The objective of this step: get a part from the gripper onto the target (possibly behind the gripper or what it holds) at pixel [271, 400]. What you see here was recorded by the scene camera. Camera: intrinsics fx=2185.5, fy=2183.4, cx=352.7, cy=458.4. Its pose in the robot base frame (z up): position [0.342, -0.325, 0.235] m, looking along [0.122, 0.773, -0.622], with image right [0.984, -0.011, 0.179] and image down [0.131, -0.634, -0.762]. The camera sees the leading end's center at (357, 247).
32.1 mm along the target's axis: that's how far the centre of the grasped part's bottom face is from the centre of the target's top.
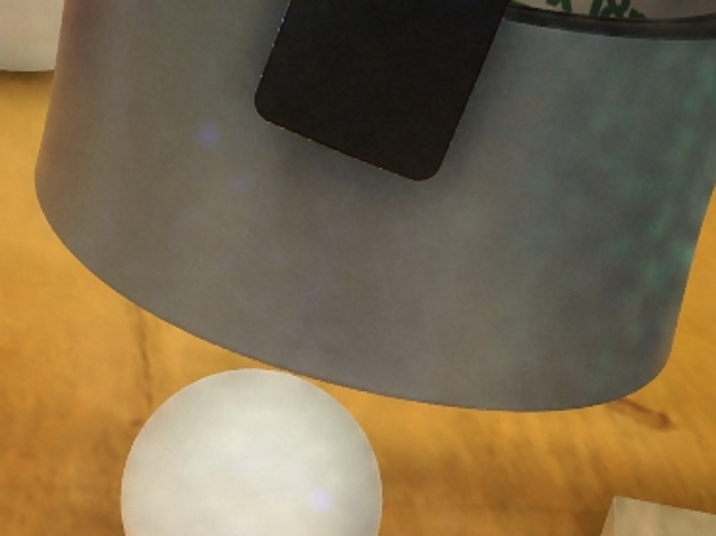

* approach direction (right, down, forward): [-0.18, 0.76, 0.62]
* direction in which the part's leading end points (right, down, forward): [-0.25, 0.86, 0.44]
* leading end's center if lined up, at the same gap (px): (307, 219)
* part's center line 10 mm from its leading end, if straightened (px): (371, 185)
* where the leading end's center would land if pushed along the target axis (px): (318, 428)
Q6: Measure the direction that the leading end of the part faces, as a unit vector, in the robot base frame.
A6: [-0.08, -0.20, -0.98]
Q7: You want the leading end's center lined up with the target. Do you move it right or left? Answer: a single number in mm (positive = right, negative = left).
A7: -7.5
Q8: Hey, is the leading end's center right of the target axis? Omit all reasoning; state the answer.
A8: yes
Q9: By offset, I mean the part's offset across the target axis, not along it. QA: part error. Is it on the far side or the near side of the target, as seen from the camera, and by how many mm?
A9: Near side, 4.3 mm
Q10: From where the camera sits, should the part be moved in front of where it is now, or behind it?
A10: behind
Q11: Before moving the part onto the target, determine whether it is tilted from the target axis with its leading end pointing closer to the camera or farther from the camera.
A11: closer
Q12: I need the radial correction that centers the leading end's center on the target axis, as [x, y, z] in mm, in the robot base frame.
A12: [-6.9, 5.2, 0.0]
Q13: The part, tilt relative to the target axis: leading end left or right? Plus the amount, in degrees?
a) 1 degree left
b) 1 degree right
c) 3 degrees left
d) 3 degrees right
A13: c
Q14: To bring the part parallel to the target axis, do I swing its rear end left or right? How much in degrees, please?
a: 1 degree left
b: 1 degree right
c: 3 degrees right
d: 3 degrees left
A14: d
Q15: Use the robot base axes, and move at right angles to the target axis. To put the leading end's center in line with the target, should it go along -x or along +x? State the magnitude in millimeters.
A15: 6.9 mm -x
